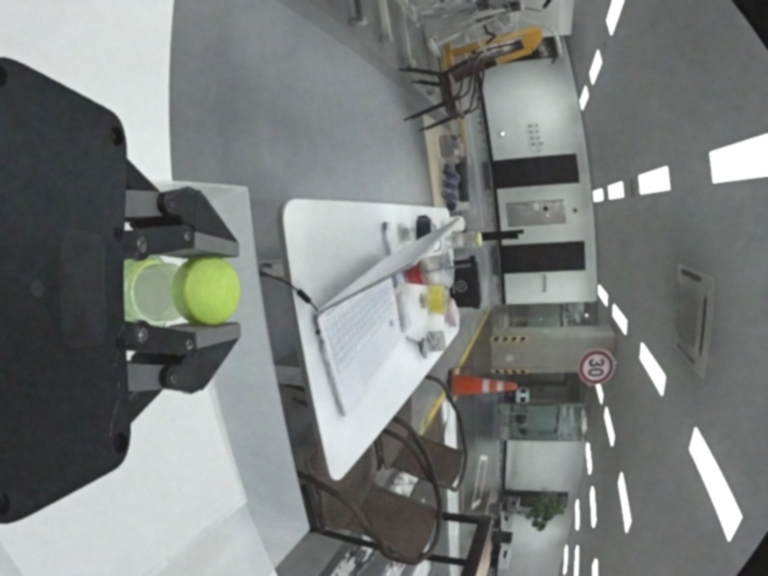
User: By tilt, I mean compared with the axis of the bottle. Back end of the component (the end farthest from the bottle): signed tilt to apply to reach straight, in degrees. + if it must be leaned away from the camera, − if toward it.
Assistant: 9°

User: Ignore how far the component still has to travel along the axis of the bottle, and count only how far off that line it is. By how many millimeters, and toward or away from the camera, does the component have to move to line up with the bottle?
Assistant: 11.9 mm toward the camera.
